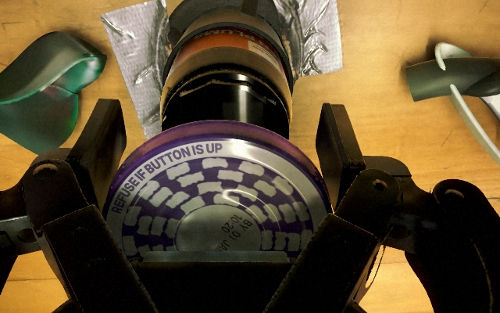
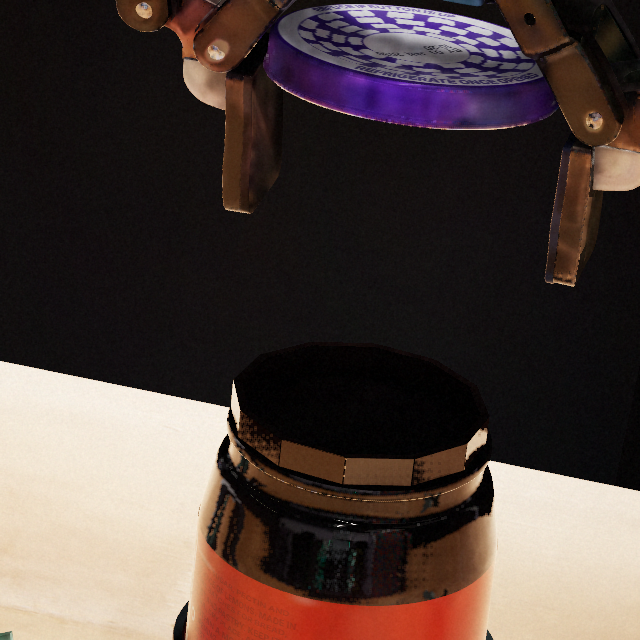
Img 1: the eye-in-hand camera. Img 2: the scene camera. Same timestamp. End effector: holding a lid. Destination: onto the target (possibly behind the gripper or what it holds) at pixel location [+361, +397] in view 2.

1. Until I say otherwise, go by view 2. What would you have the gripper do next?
Swing the lid's rear end 3.8° closer to the camera, pivoting on its leading end. Shift the lid 3.2 mm left and 11.4 mm closer to the camera. Then push it straight on.
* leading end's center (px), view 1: (219, 224)
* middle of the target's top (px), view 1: (224, 143)
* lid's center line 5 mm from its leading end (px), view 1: (219, 234)
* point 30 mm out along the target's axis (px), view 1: (222, 177)
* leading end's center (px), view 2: (411, 82)
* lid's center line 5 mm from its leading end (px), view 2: (414, 61)
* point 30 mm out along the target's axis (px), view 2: (374, 280)
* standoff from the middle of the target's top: 73.9 mm
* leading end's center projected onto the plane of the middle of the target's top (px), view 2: (377, 377)
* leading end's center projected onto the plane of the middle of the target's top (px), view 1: (225, 120)
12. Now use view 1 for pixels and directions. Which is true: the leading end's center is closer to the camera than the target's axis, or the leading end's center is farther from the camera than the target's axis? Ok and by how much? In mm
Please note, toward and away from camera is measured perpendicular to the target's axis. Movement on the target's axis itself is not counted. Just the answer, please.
closer, 11.8 mm
